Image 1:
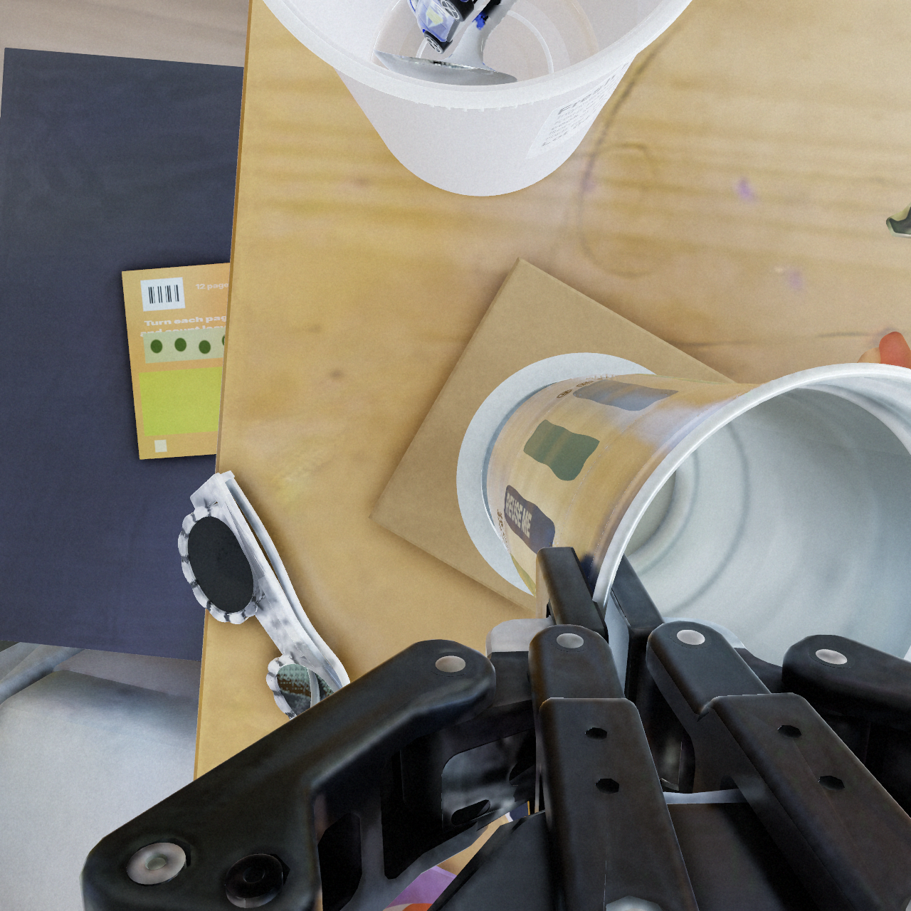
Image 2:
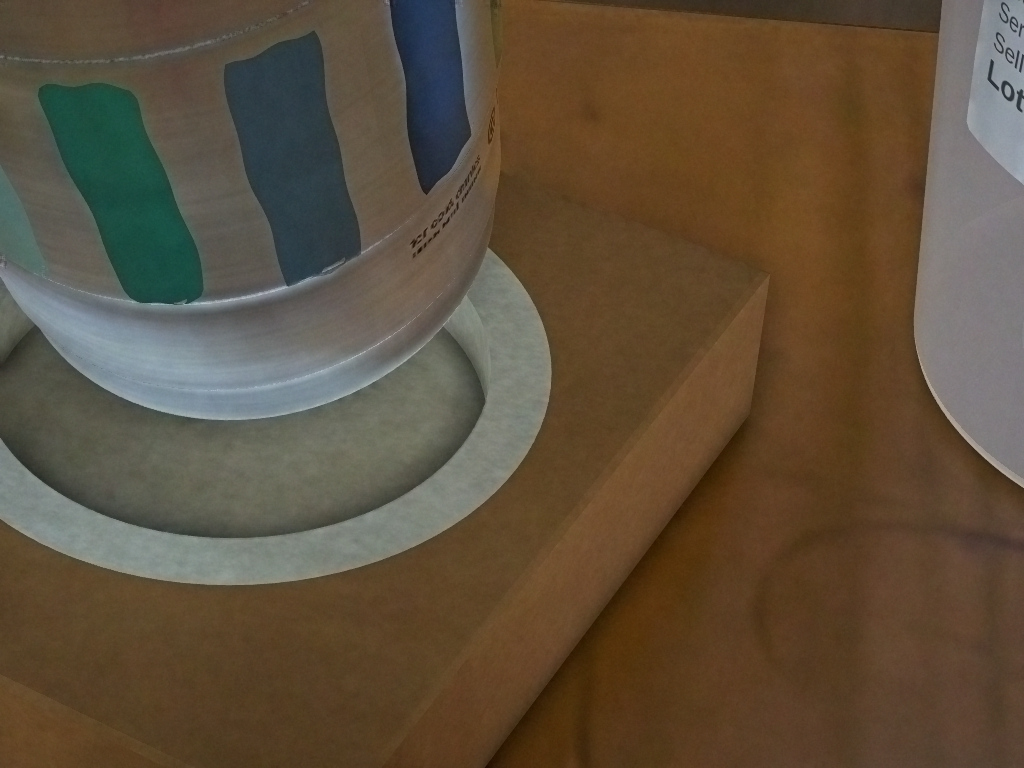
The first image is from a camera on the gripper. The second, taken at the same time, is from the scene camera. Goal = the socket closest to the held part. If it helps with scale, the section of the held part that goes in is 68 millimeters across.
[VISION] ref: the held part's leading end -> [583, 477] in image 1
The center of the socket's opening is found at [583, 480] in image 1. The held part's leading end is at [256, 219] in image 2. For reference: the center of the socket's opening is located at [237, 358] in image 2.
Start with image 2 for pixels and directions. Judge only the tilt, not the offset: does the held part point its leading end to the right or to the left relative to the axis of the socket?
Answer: Right

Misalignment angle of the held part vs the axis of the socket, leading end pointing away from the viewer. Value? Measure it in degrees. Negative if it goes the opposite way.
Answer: 15

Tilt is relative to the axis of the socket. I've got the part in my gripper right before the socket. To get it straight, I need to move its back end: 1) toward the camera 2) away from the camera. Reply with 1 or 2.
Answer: 2

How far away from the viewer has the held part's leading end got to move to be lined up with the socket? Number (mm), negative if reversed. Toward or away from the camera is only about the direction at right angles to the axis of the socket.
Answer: -2.3

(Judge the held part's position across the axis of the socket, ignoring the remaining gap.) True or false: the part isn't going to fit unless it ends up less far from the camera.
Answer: True
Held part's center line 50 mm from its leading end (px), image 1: [654, 519]
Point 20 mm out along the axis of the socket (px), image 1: [590, 485]
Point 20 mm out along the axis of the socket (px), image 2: [235, 247]
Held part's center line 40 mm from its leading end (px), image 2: [200, 31]
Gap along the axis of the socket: 23.1 mm
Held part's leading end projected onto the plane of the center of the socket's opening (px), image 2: [257, 347]
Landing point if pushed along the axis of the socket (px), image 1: [576, 472]
